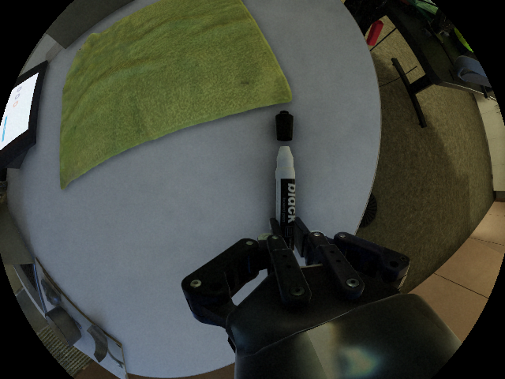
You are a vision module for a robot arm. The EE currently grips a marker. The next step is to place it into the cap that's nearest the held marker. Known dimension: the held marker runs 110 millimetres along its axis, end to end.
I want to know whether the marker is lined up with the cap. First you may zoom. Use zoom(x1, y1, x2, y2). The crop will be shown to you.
zoom(220, 100, 320, 200)
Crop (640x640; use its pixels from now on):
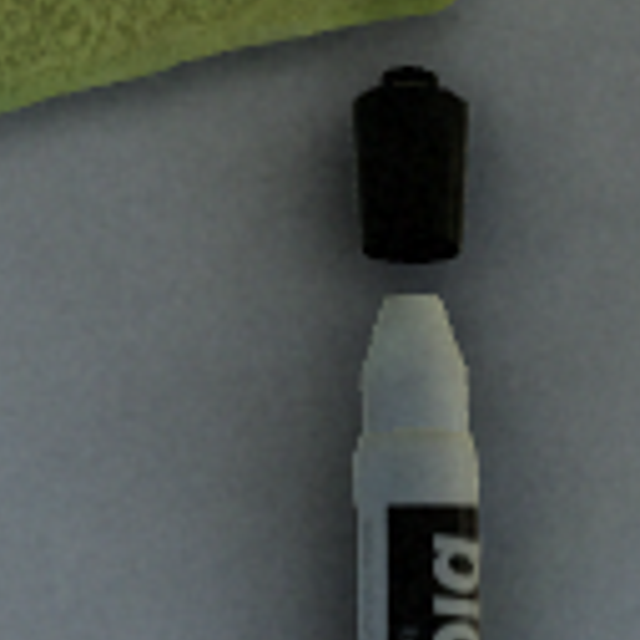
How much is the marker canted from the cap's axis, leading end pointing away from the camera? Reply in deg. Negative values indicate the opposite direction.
-2
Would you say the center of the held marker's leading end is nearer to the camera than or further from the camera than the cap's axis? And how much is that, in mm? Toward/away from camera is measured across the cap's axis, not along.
Hard to tell from this view: somewhere between 18.0 mm nearer and 6.0 mm nearer. I'd look again from closer, or from another side.
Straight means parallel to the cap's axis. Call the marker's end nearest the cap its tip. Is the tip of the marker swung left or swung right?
It's swung left.
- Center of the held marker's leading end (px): [411, 300]
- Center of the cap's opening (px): [411, 248]
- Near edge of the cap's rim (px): [411, 234]
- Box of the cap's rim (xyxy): [361, 234, 460, 262]
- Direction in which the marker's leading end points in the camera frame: [-0.01, -1.00, -0.02]
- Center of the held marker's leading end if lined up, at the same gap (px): [411, 313]
